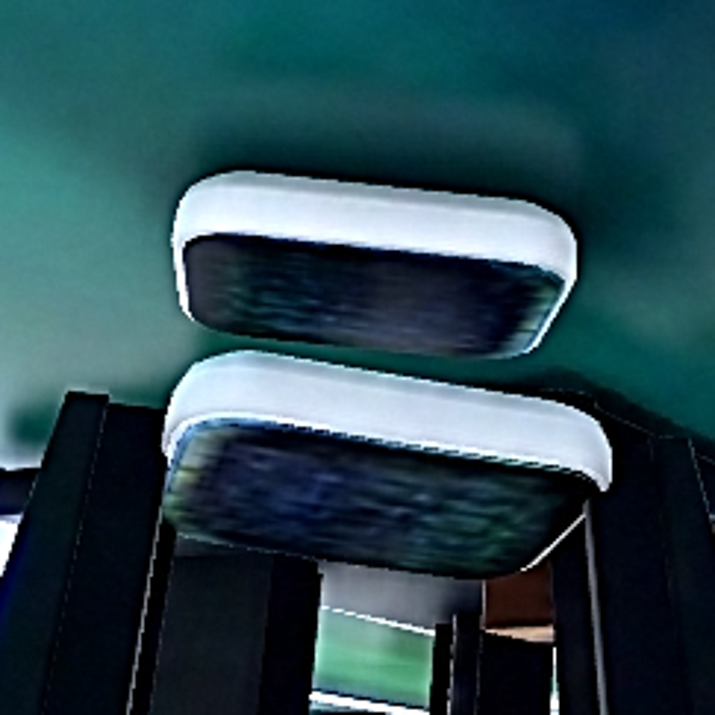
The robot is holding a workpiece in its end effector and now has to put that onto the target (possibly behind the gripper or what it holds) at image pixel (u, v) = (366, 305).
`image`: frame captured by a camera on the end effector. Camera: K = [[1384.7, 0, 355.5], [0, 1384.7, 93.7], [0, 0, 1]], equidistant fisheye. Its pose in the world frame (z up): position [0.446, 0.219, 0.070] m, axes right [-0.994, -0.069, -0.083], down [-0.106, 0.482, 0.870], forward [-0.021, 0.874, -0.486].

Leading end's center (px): x=374, y=426
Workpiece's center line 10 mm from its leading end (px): x=369, y=506
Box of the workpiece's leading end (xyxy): [178, 331, 592, 501]
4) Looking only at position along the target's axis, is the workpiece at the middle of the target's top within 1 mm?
No
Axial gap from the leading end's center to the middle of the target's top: 17.3 mm
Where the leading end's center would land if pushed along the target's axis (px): x=385, y=286
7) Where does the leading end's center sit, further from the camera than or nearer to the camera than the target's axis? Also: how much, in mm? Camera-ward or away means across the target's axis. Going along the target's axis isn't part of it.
Nearer, 7.1 mm
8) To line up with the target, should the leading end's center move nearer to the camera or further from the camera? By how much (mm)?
Further, 7.1 mm
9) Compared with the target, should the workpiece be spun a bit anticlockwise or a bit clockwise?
anticlockwise
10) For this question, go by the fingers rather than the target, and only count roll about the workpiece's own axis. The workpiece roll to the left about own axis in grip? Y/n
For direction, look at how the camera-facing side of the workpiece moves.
No
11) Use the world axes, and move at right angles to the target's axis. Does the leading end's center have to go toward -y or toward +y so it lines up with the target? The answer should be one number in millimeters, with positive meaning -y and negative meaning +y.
-7.2
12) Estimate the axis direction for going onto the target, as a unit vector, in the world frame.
[0.00, 0.00, -1.00]
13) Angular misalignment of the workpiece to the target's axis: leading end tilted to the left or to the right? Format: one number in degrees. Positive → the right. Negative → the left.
-1
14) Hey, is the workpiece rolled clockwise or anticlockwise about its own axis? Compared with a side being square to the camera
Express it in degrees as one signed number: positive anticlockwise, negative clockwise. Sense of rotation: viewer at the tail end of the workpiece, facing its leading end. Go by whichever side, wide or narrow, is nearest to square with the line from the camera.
-13
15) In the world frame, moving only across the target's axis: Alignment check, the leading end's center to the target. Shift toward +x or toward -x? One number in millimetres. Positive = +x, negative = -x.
1.7
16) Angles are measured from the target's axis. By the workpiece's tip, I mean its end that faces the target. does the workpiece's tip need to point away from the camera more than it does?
no
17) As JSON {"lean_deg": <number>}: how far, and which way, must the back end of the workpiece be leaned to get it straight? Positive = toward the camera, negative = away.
{"lean_deg": -11}
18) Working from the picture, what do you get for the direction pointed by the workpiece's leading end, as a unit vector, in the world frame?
[0.01, 0.19, -0.98]
